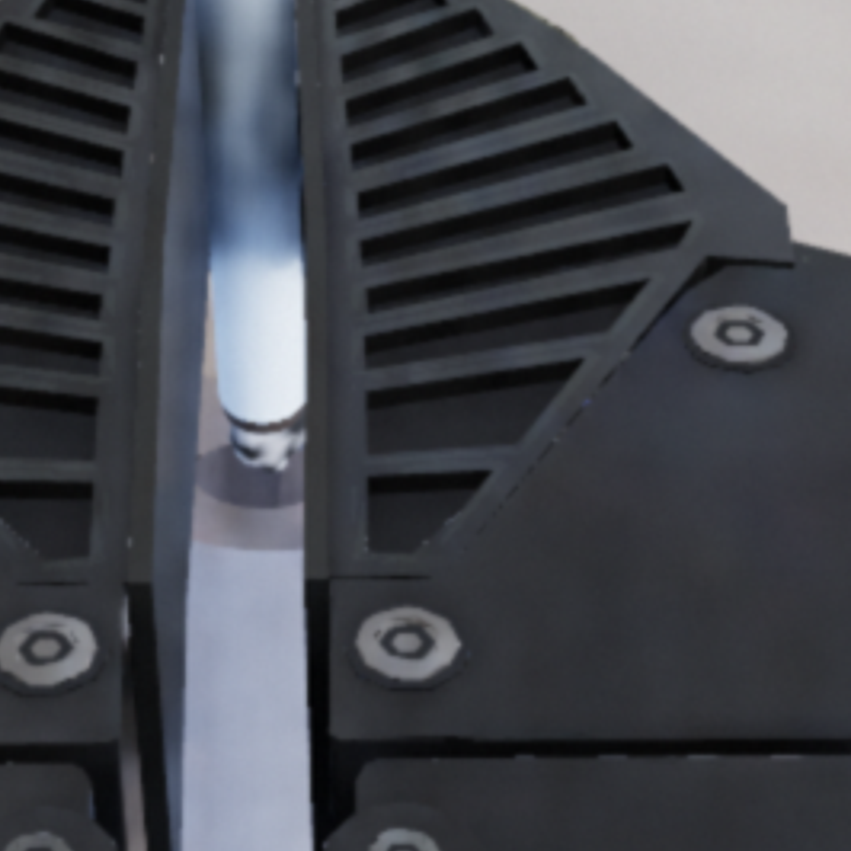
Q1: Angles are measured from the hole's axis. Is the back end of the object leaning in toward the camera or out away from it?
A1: toward
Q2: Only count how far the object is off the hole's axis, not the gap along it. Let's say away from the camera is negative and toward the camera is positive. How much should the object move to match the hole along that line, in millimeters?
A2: -2.0 mm
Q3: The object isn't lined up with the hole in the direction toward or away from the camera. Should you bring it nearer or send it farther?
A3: Farther
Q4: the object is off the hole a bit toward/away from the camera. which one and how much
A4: toward, 2.0 mm
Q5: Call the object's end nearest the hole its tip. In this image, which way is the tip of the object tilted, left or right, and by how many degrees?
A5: Right, 3 degrees
